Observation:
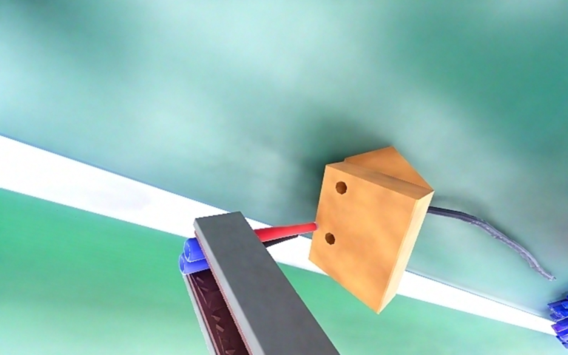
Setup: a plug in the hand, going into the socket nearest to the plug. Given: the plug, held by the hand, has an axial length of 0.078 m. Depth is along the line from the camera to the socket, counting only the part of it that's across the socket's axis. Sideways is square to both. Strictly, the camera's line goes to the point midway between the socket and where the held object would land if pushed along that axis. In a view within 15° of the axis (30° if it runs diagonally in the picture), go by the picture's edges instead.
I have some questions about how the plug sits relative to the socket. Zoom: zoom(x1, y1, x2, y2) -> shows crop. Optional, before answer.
zoom(250, 170, 350, 270)
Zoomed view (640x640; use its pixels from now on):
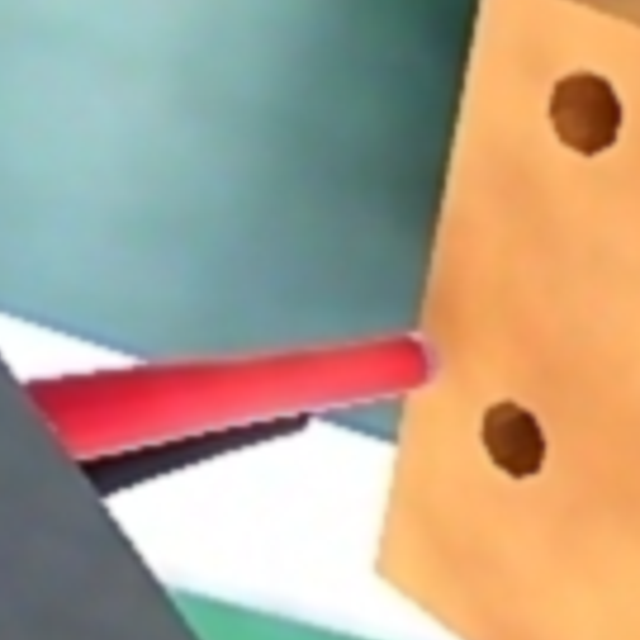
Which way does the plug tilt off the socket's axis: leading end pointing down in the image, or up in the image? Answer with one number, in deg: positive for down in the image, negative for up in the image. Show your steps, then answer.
Leading end at x=429, y=358
30 mm back along its center line: x=190, y=412
If it were straight, that would be at x=191, y=462
The difference has a component of 44.7 px up in the image
At about 12.51 px/mm, that's 44.7 / 12.51 = 3.6 mm
Its back end leans asin(3.6 / 30) = 7° that way, so its leading end points down in the image
Answer: 7
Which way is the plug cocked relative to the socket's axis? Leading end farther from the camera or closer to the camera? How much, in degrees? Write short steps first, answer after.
Leading end at x=429, y=358
30 mm back along its center line: x=190, y=412
If it were straight, that would be at x=191, y=462
The difference has a component of 16.0 px closer to the camera
At about 7.17 px/mm, that's 16.0 / 7.17 = 2.2 mm
Its back end leans asin(2.2 / 30) = 4° that way, so its leading end points farther from the camera
Answer: Farther, 4°
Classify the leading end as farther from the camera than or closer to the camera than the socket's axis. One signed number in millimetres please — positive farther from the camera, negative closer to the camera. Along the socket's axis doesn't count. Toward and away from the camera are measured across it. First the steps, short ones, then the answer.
Leading end at x=429, y=358, socket at x=512, y=439
Gap along the axis ≈ 1.6 mm
Pushed straight in, it lands at x=440, y=353
Its miss has a component of 27.0 px farther from the camera
Scale that way ≈ 7.62 px/mm
Offset = 27.0 / 7.62 = 3.5 mm
Answer: 3.5
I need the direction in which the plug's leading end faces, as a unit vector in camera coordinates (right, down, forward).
[0.75, -0.01, 0.67]
